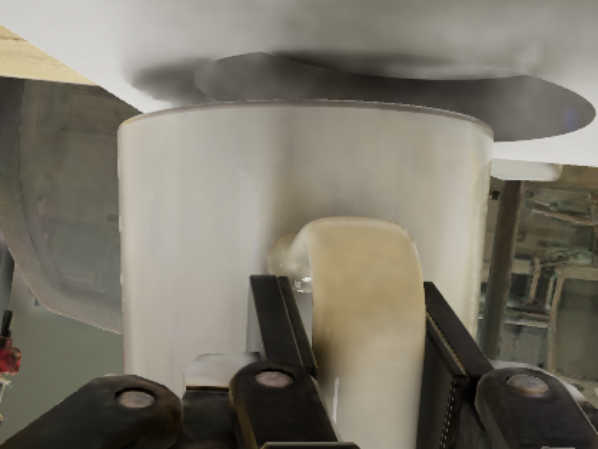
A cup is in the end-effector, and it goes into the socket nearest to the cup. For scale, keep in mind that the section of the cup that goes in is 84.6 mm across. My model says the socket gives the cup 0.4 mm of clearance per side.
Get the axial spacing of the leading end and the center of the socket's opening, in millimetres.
7.2 mm

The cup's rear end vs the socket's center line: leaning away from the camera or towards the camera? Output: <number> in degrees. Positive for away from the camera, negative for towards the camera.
1

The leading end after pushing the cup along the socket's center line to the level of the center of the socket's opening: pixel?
(304,101)

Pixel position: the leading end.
(299,131)

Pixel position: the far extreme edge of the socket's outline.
(372,137)

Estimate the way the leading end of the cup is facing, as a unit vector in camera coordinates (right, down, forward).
[0.03, -1.00, 0.01]

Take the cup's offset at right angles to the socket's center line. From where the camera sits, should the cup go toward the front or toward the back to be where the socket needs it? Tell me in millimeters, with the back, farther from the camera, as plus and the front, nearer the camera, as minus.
-6.3 mm

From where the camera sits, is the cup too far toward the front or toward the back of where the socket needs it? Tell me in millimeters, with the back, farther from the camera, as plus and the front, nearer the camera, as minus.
+6.3 mm

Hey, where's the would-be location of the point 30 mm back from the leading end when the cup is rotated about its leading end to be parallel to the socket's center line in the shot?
(281,261)

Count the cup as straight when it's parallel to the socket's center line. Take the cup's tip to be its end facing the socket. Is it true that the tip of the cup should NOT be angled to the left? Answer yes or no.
yes

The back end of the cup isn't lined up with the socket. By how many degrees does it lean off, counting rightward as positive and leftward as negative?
+6°

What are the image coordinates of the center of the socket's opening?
(384,103)

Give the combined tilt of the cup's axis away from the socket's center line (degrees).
7°
